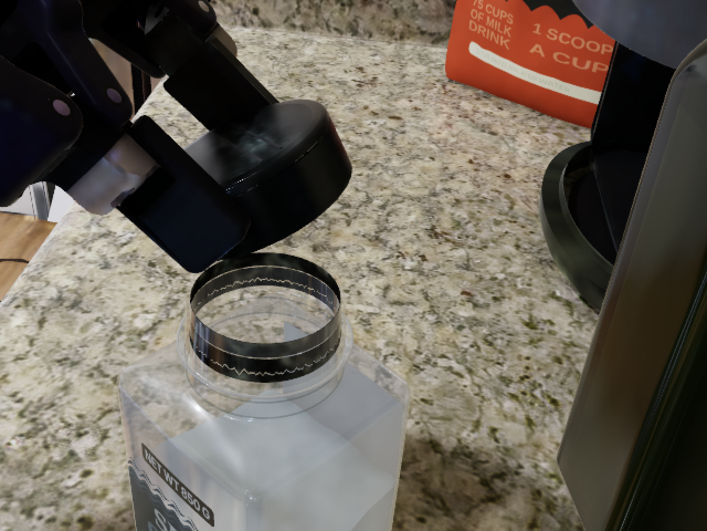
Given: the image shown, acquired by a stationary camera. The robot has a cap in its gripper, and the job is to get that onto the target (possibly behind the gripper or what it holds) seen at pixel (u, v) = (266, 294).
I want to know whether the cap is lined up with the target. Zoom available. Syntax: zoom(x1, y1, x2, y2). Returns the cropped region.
zoom(80, 100, 420, 440)
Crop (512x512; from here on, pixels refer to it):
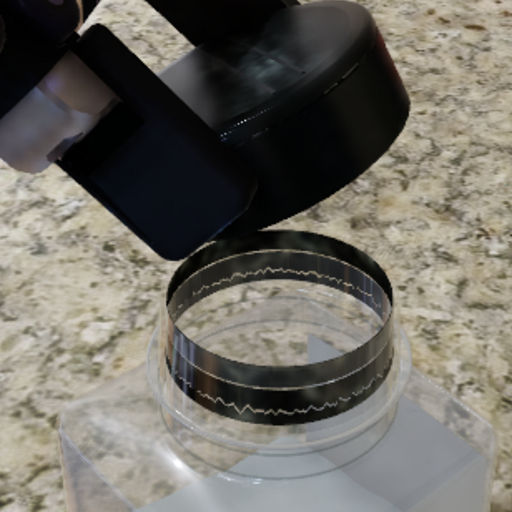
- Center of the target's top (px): (281, 293)
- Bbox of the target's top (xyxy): [159, 226, 399, 371]
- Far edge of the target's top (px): (281, 225)
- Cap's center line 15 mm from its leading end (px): (244, 91)
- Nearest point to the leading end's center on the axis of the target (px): (282, 164)
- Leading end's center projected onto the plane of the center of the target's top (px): (279, 286)
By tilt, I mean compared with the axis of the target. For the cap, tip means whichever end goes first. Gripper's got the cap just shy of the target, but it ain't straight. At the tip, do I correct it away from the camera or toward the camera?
Away
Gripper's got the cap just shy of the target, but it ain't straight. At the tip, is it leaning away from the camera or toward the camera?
Toward
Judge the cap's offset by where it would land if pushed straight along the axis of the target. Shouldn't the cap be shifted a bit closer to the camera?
Yes
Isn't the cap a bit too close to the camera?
No
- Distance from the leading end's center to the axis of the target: 2.3 mm
